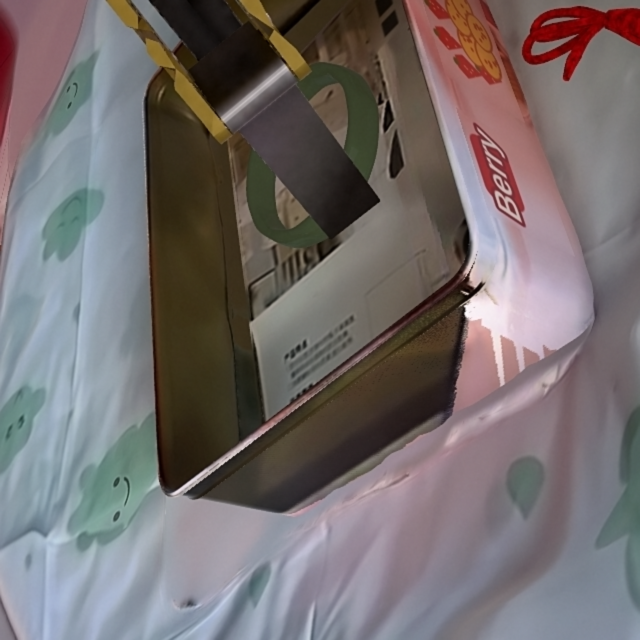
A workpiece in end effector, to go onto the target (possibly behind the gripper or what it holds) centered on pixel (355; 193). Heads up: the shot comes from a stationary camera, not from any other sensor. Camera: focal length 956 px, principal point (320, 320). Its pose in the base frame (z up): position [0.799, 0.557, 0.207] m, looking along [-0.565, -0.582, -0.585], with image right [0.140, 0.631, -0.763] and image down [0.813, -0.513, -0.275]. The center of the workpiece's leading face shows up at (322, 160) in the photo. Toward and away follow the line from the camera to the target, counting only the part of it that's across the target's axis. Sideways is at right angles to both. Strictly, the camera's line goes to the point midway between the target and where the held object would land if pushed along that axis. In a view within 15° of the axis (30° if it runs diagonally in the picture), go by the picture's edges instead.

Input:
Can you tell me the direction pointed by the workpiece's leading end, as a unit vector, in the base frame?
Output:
[-0.05, 0.07, -1.00]
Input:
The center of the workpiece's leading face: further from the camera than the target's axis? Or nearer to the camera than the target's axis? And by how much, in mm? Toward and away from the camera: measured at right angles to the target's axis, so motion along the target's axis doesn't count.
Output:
further, 17.4 mm
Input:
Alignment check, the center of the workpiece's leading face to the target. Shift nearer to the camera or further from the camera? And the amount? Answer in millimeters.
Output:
nearer, 17.4 mm
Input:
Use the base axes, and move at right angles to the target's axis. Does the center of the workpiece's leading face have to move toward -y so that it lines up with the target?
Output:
no
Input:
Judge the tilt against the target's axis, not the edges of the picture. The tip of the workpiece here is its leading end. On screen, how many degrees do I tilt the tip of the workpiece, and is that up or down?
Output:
5°, down
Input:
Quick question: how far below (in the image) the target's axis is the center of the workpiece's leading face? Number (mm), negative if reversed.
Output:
-5.7
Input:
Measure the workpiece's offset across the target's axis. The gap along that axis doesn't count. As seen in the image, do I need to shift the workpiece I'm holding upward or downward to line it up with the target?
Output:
downward
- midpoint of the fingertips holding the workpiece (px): (315, 166)
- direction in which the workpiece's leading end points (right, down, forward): [0.79, 0.20, 0.58]
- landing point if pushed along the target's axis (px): (338, 168)
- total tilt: 5°
